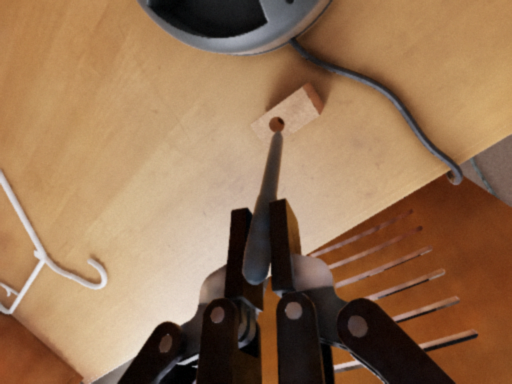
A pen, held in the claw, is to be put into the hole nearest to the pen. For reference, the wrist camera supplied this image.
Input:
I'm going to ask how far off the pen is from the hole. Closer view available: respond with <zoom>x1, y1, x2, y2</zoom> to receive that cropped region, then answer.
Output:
<zoom>220, 60, 320, 160</zoom>
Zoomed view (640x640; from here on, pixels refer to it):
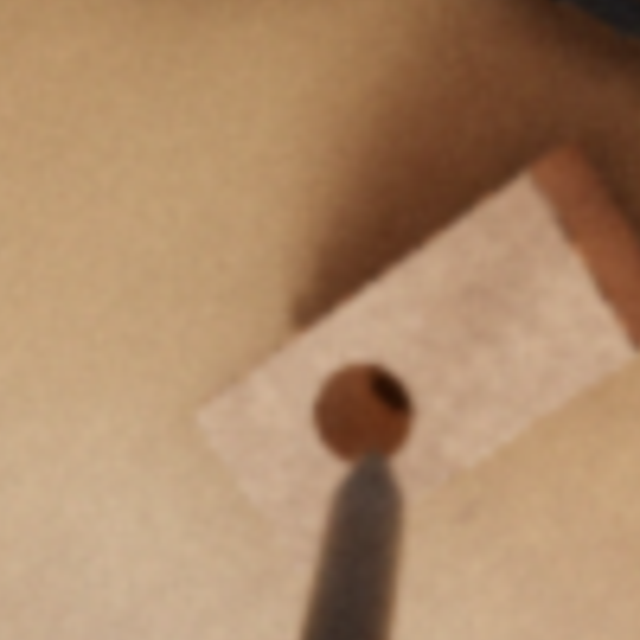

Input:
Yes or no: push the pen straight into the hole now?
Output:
No. Tilt the pen's tail end 9 degrees to the left and 7 degrees toward the top of the picture, pivoting on its leading end. Move the pen 4 mm to the left and 3 mm toward the top of the picture. Then guide it straight in.

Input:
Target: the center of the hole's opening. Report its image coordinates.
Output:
(362, 415)

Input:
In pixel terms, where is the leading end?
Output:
(376, 458)

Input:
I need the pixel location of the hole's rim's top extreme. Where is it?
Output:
(364, 362)

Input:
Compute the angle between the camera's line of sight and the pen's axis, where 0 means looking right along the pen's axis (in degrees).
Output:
20

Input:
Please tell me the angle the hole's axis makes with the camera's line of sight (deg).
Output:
17

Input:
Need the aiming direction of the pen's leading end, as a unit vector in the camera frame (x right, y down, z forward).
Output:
[0.13, -0.53, 0.84]

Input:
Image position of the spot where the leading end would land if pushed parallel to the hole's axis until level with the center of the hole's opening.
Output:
(391, 442)
